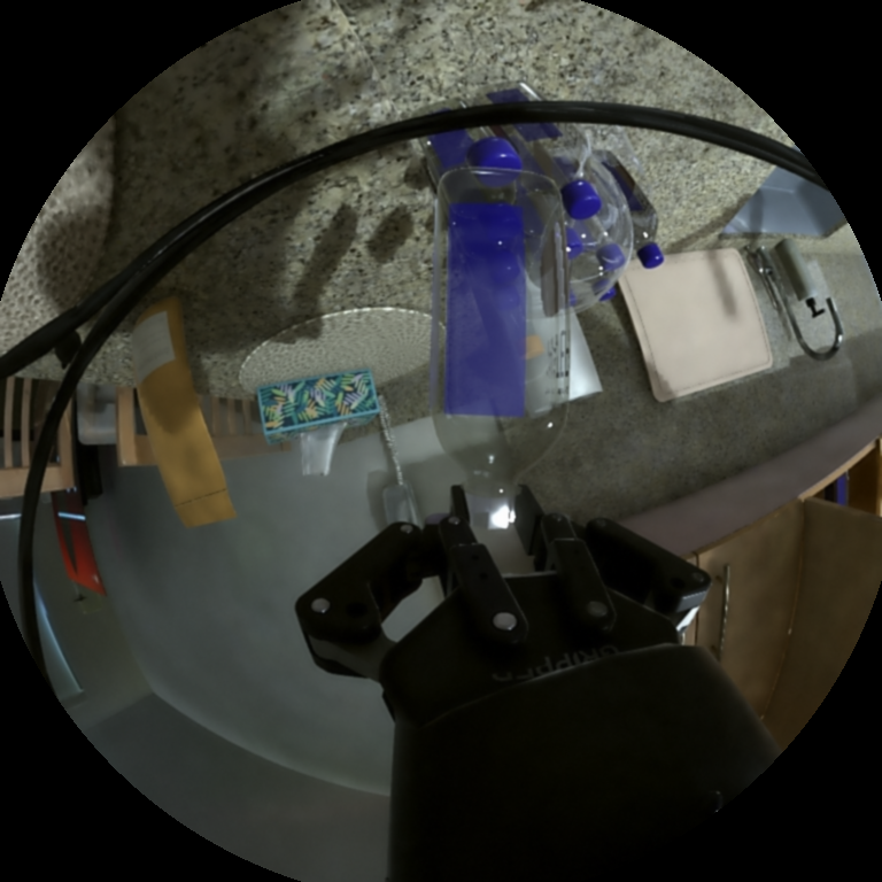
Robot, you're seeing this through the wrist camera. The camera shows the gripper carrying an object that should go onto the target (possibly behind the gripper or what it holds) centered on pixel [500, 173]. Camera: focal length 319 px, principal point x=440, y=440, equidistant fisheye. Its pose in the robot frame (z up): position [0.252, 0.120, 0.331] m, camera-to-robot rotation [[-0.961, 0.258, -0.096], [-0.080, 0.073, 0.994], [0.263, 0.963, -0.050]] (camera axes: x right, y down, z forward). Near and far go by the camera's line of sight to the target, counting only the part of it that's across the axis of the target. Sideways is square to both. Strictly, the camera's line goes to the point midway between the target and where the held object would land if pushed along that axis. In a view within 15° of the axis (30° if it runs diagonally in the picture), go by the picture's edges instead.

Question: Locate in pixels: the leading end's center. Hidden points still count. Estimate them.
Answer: x=495, y=194

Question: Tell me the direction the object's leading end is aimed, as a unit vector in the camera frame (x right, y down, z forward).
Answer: [0.03, -0.99, -0.15]

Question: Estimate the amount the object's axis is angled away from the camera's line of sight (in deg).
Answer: 54

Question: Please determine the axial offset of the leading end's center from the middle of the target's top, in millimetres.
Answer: 19.6

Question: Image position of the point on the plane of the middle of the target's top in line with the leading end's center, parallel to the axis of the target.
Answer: x=483, y=174

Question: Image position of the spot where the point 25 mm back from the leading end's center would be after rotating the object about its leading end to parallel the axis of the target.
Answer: x=511, y=225

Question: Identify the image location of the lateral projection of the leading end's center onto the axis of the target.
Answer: x=513, y=193

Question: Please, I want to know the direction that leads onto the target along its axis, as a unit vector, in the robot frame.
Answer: [0.00, 0.00, -1.00]

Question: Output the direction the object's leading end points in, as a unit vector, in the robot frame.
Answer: [-0.26, -0.23, -0.94]

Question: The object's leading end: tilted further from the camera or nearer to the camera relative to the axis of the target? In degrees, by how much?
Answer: 3° nearer

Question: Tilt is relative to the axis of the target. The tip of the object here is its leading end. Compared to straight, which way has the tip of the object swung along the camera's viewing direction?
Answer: Toward the camera

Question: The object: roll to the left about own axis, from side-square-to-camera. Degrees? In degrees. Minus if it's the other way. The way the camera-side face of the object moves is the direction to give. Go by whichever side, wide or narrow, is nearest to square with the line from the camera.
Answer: -7

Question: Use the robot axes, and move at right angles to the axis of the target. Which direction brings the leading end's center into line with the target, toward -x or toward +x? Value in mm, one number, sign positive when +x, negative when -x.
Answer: -10.6

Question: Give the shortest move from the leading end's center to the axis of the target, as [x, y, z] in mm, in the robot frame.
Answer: [-10.6, -0.9, 0.0]

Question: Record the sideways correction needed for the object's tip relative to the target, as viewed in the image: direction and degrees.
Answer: Left, 20°

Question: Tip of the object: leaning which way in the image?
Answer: Right
